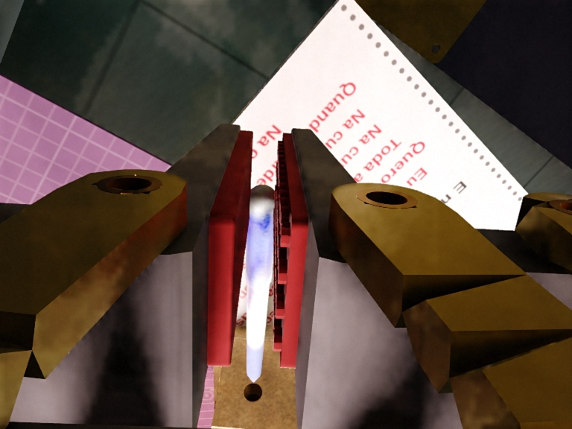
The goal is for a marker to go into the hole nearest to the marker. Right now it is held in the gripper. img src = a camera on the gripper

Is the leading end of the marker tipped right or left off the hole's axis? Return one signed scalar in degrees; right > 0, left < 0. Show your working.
Leading end at [253, 380]
50 mm back along its center line: [255, 345]
If it were straight, that would be at [253, 330]
The difference has a component of 1.7 px right
At about 2.44 px/mm, that's 1.7 / 2.44 = 0.7 mm
Its rear end leans asin(0.7 / 50) = 1° that way, so its leading end points left
So: -1

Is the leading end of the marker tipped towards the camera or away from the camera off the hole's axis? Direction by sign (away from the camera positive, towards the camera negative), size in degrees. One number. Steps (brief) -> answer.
Leading end at [253, 380]
50 mm back along its center line: [255, 345]
If it were straight, that would be at [253, 330]
The difference has a component of 14.8 px towards the camera
At about 2.22 px/mm, that's 14.8 / 2.22 = 6.7 mm
Its rear end leans asin(6.7 / 50) = 8° that way, so its leading end points away from the camera
So: 8
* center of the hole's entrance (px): [252, 392]
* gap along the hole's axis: 11.1 mm
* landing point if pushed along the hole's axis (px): [253, 389]
